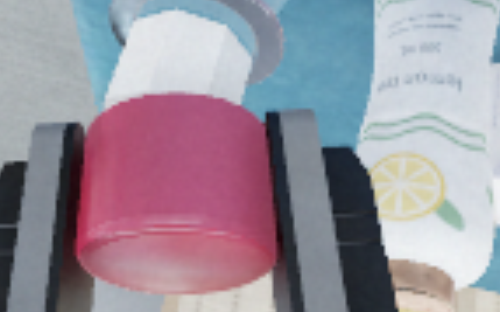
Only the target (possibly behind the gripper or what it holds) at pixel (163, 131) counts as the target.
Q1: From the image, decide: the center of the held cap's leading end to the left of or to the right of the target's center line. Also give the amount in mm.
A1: Right, 2.7 mm
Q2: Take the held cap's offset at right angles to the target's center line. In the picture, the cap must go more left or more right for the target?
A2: More left
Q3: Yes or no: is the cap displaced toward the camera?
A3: Yes
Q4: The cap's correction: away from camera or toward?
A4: Away from the camera.
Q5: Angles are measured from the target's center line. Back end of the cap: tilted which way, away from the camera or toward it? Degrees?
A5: Toward the camera, 5°
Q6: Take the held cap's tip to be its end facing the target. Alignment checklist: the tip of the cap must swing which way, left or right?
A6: right
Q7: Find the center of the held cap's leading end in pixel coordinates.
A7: x=176, y=145
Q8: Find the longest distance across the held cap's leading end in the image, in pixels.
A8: 182 px
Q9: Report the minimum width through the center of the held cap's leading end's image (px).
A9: 94 px
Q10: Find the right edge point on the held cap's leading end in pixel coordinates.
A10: x=264, y=153
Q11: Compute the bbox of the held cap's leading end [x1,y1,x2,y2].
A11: [86, 92, 268, 186]
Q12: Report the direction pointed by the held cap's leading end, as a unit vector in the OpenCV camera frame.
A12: [0.04, -0.86, 0.51]
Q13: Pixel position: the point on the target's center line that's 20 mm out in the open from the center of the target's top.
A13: x=130, y=235
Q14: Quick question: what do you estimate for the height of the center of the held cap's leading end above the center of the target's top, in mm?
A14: 5.1 mm
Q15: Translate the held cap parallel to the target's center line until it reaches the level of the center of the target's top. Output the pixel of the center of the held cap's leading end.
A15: x=184, y=118
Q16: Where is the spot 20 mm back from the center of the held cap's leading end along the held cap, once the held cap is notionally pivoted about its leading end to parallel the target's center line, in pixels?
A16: x=141, y=259
